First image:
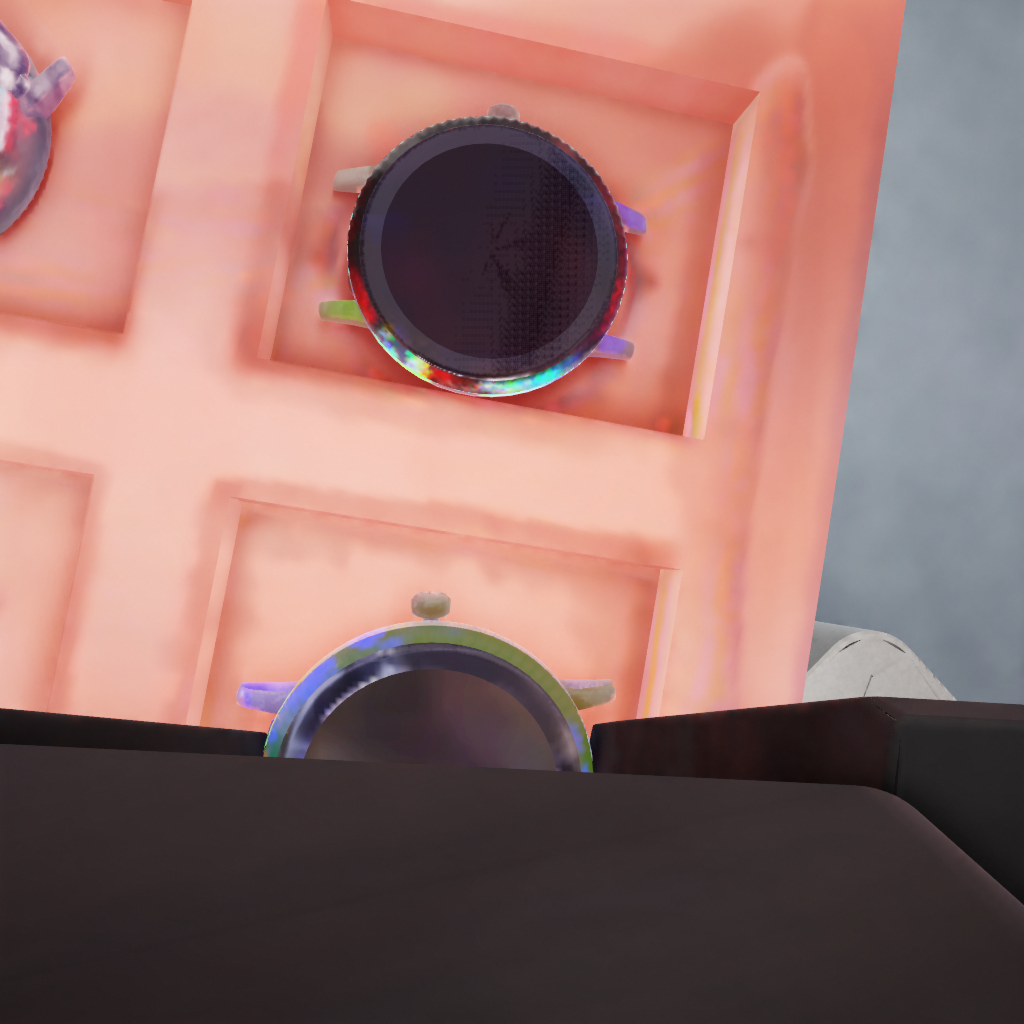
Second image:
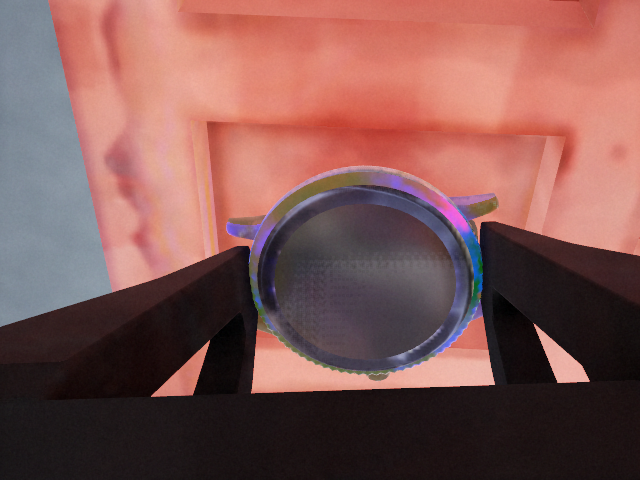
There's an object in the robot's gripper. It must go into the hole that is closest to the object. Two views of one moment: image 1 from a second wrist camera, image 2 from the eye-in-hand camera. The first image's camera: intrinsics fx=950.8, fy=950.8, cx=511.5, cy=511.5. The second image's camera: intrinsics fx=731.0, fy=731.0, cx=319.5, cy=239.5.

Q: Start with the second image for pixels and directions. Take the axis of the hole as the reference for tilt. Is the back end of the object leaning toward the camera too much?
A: Yes
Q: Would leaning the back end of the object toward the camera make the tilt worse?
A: Yes
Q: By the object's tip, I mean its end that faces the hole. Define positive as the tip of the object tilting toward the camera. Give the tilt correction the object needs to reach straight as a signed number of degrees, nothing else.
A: 11.1
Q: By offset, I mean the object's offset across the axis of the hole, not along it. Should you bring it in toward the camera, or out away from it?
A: Out away from it
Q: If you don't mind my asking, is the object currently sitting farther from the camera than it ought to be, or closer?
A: closer
